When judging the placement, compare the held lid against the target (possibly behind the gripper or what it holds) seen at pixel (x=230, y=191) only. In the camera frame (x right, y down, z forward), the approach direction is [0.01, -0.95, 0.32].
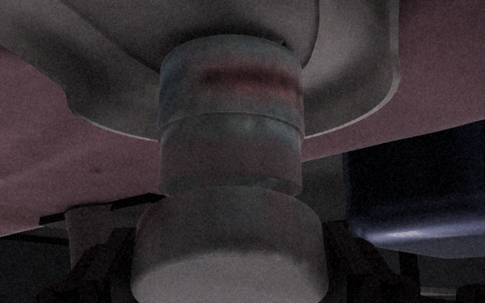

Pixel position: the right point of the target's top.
(302, 192)
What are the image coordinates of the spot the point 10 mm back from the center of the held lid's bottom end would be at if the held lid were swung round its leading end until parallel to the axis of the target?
(229, 267)
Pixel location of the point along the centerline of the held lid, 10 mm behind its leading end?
(229, 264)
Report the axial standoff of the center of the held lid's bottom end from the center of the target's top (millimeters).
13.5
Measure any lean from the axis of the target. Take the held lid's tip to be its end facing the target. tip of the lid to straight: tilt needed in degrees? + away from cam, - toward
-18.4°
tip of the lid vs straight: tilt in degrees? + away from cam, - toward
+18.4°
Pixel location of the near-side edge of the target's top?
(230, 172)
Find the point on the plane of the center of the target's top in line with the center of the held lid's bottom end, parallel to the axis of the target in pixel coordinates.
(229, 190)
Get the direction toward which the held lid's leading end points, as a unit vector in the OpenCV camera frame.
[-0.01, -0.80, 0.60]
